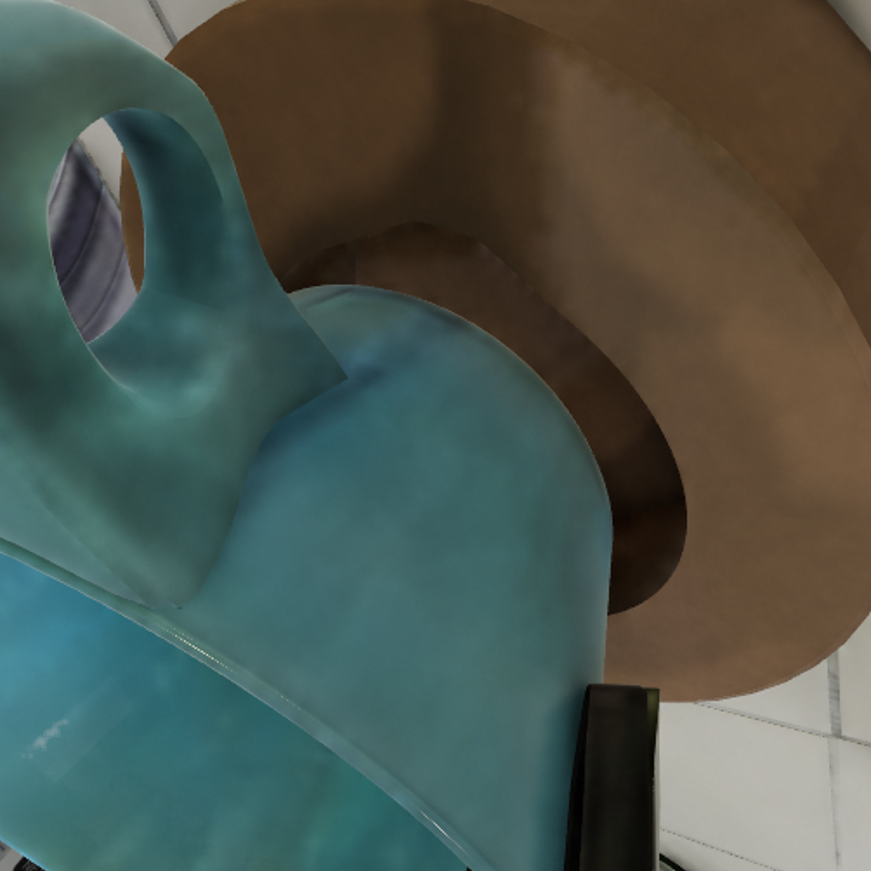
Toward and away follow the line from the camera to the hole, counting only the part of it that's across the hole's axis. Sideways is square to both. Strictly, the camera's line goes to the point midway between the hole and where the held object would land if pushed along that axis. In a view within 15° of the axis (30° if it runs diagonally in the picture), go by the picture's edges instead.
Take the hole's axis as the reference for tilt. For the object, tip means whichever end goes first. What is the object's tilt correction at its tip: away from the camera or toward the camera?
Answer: The tip needs 11° toward the camera.
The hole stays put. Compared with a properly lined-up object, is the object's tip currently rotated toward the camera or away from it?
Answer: The tip is rotated 11° away from the camera.
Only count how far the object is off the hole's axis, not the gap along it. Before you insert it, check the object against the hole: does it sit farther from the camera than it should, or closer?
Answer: Closer
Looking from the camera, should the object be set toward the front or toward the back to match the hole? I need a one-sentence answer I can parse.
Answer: It should be set toward the back.
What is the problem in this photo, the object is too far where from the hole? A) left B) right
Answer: A
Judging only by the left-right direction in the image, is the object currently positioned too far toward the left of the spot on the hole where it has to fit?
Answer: Yes
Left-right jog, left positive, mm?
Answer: -4 mm
